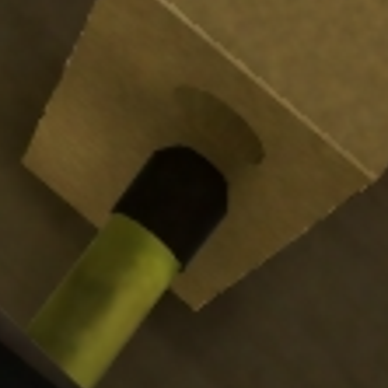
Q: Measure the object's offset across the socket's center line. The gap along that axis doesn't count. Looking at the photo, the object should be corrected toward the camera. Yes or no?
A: Yes

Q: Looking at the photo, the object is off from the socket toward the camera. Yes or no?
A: No

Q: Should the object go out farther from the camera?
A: No

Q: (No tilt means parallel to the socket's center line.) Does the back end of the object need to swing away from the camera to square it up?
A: No
